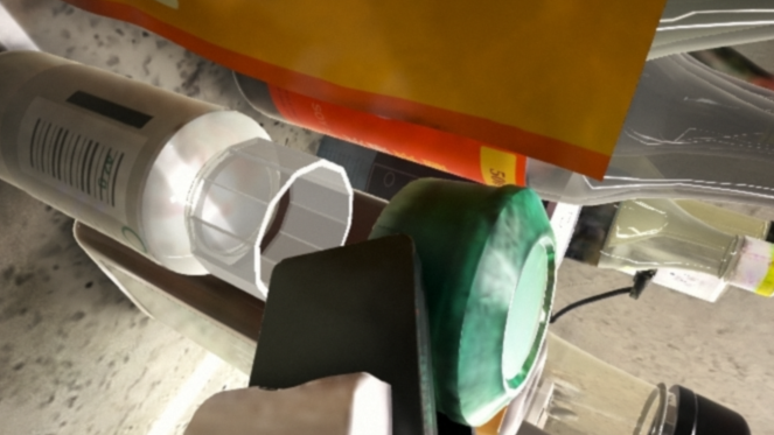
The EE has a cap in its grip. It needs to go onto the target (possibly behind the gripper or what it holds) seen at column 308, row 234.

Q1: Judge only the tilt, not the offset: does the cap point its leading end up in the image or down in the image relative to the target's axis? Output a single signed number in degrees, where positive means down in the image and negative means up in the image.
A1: 8
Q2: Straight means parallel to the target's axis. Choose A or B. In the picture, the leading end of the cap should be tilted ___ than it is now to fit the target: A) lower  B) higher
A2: B
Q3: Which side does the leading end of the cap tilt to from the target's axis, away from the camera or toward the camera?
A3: away
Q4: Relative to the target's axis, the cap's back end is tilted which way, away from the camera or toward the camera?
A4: toward
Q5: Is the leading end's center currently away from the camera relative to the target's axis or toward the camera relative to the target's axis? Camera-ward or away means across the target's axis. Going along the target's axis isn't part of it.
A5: toward
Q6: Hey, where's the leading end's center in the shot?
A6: [410, 282]
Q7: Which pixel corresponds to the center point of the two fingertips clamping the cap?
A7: [385, 335]
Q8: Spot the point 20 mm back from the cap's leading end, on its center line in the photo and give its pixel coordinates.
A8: [515, 308]
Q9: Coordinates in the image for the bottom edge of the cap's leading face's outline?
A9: [381, 388]
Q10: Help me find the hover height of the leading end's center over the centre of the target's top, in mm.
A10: 28.5 mm
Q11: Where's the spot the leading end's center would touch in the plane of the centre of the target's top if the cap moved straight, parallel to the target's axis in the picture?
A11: [291, 232]
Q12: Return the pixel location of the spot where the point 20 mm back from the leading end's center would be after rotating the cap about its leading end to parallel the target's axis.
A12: [512, 325]
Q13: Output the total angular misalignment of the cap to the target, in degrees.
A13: 11°
